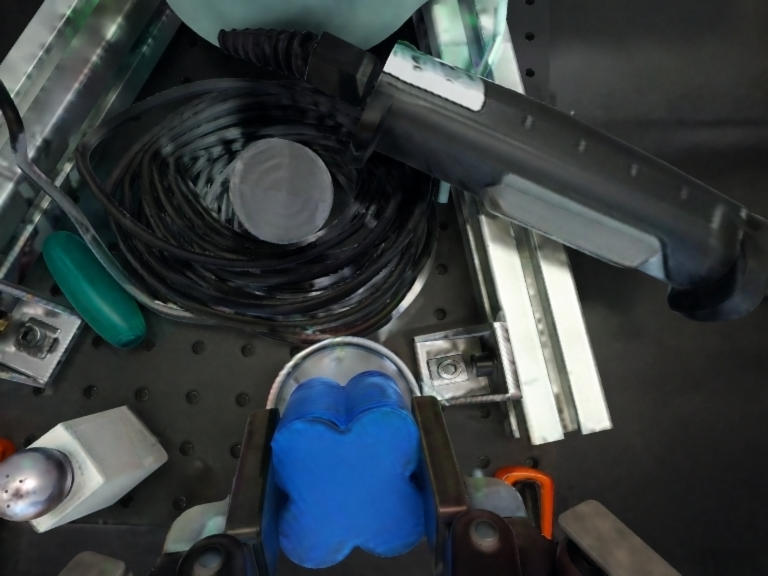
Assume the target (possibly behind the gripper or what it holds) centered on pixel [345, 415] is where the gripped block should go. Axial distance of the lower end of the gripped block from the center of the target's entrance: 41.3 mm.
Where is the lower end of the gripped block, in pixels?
(348, 429)
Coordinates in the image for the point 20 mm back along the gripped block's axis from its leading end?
(349, 454)
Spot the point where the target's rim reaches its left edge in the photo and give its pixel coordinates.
(273, 416)
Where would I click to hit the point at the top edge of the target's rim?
(346, 344)
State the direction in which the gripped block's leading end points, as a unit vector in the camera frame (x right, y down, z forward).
[-0.08, -0.05, 1.00]
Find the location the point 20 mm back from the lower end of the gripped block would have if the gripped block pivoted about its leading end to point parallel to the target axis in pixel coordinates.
(348, 438)
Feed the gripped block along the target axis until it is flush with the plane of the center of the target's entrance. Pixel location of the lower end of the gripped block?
(348, 417)
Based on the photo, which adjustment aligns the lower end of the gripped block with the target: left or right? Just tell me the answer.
left
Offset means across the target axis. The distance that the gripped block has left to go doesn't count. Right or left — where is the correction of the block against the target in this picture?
Left
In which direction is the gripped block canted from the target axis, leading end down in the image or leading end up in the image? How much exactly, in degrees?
12.4° up
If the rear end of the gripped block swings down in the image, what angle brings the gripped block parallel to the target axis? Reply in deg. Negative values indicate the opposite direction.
-12.4
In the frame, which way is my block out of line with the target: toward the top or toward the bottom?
bottom
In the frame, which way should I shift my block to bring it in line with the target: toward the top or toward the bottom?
top
